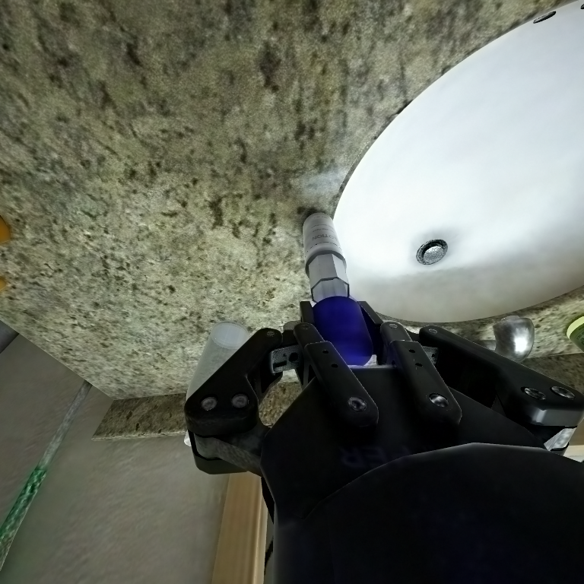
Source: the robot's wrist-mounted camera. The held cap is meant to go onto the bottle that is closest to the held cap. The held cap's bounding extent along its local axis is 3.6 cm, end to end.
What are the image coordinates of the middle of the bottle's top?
[330, 293]
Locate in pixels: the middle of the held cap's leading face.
[334, 316]
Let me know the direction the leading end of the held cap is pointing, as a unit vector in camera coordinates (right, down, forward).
[-0.01, -0.62, 0.78]
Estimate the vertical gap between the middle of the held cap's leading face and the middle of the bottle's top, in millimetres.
20 mm
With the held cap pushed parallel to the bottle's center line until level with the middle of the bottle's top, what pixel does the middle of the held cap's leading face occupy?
[331, 297]
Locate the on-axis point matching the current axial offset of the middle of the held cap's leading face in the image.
[333, 311]
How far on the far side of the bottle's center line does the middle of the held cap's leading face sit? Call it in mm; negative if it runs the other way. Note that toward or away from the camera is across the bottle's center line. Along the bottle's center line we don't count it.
5
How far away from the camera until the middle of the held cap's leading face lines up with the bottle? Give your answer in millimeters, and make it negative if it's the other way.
-5
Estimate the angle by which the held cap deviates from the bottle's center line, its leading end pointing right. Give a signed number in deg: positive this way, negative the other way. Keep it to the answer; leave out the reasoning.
-1
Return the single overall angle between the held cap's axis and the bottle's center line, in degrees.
1°
